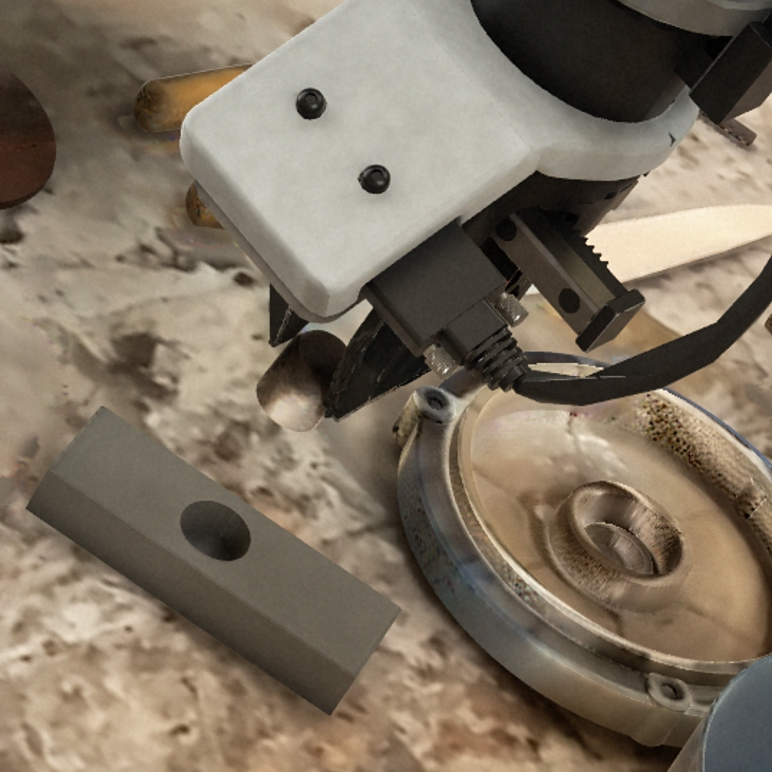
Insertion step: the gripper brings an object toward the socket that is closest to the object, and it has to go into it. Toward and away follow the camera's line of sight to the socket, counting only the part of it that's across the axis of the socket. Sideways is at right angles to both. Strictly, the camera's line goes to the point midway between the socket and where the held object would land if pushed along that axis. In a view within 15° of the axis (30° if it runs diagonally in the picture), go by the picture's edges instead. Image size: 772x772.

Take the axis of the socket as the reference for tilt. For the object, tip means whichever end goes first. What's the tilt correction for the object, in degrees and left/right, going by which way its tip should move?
6° right
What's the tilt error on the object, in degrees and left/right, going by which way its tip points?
6° left
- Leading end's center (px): [288, 402]
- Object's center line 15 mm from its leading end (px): [322, 360]
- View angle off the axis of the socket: 50°
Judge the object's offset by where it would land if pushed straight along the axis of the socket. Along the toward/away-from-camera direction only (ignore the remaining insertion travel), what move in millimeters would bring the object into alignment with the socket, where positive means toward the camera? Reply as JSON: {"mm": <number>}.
{"mm": 9.4}
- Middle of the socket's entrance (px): [215, 530]
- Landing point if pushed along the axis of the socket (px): [224, 504]
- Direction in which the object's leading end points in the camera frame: [-0.50, 0.60, 0.62]
